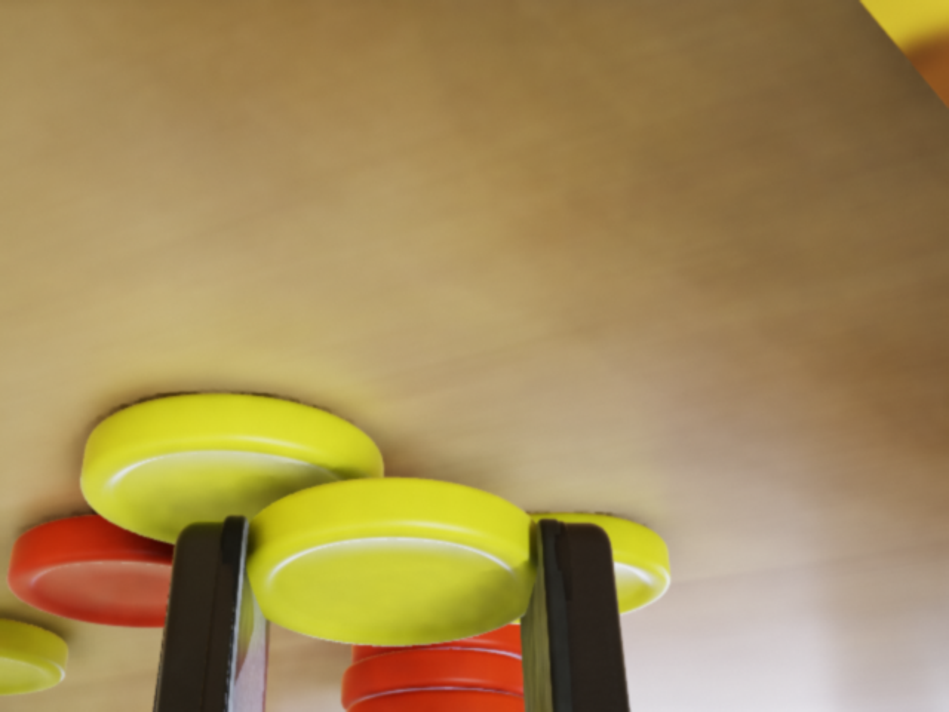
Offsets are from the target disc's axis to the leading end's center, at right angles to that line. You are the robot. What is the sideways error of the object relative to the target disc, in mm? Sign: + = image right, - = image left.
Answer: +17 mm

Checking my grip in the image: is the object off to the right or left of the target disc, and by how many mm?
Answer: Right, 17 mm

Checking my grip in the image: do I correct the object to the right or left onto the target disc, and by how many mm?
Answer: Left, 17 mm

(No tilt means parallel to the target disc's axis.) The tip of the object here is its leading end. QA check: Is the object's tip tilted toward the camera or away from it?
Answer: The tip is tilted 5° away from the camera.
